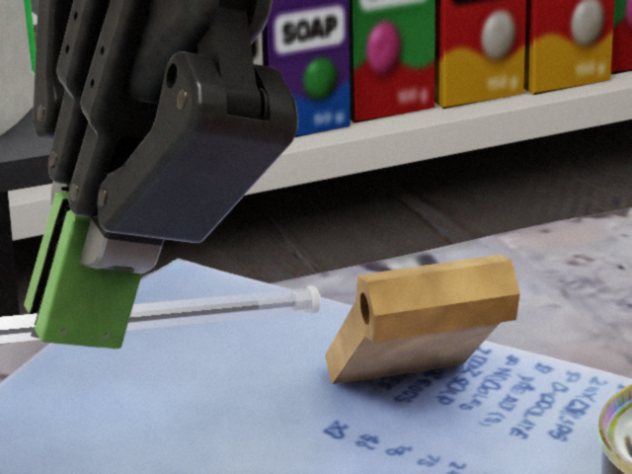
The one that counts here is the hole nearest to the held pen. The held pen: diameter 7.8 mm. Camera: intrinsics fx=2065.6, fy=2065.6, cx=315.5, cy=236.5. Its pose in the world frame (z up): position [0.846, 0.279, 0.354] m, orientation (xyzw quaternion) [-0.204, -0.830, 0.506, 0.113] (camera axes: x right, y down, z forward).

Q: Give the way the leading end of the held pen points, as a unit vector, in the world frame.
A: [-0.99, 0.08, -0.13]
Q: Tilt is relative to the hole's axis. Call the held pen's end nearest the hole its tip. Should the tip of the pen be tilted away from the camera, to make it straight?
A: No
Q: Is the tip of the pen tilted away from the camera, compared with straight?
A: Yes
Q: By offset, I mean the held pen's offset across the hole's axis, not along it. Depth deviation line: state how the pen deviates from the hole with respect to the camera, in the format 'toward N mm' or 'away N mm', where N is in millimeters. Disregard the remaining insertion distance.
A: toward 5 mm
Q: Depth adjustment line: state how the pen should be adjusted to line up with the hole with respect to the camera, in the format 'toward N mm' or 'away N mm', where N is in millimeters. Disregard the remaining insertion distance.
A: away 5 mm
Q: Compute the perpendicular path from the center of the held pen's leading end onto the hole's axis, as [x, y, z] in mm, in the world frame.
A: [-0.5, -2.2, -6.6]
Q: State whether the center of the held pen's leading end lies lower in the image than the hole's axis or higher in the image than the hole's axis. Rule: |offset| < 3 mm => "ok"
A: higher
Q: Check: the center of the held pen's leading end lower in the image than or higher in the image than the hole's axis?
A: higher
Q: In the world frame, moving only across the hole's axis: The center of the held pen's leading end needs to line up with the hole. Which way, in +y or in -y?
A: -y
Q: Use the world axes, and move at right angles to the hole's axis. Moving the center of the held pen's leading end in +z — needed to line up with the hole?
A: no
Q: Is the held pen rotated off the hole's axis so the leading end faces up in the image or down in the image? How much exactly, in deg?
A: 3° down
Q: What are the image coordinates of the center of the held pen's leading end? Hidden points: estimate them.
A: (316, 299)
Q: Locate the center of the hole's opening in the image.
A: (364, 308)
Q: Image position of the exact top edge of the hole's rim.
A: (362, 291)
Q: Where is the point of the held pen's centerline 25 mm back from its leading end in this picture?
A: (233, 307)
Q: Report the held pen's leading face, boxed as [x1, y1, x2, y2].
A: [311, 285, 322, 313]
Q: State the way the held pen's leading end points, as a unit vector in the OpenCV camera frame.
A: [0.92, -0.08, 0.38]
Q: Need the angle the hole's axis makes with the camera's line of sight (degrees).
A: 76
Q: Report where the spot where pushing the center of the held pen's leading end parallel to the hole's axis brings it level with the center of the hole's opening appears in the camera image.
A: (366, 292)
